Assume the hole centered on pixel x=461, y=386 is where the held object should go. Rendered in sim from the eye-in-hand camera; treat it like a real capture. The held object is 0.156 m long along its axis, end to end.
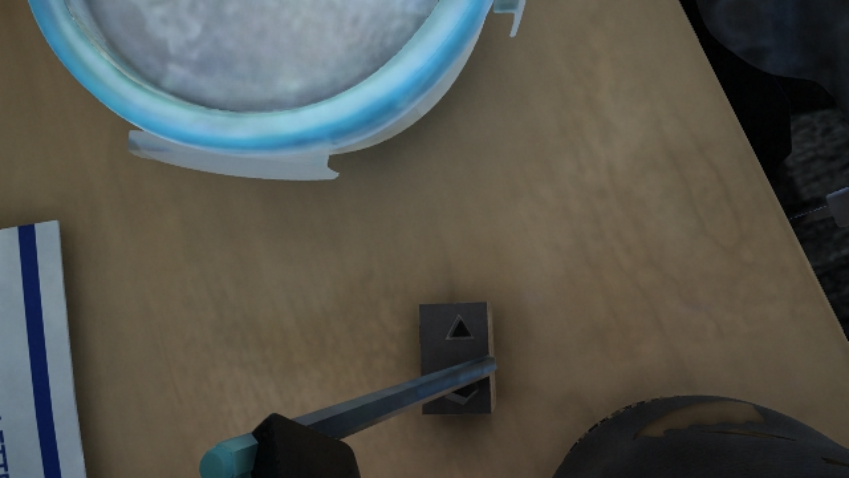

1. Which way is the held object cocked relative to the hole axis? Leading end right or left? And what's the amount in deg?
Right, 13 deg
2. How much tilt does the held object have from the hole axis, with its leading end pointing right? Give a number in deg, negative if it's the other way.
13
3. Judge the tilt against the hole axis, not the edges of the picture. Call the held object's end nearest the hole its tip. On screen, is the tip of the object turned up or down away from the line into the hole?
up
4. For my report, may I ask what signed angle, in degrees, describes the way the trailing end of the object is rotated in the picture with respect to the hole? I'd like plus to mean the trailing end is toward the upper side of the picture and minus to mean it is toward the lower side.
-2°
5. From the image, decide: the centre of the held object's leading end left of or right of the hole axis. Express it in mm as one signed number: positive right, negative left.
9
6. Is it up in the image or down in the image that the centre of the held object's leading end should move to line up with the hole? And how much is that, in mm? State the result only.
Down, 7 mm
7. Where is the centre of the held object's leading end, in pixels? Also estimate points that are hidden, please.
[488, 365]
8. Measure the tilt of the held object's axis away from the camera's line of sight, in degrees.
18 deg
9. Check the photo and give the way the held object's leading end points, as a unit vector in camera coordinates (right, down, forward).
[0.37, 0.04, 0.93]
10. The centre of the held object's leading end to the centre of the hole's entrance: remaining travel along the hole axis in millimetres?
Can't tell exactly from nearly end-on: probably 0 to 11 mm. A look from the side would help.
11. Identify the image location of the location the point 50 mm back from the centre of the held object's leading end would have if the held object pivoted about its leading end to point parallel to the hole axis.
[476, 378]
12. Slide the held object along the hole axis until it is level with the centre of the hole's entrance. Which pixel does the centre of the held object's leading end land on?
[488, 365]
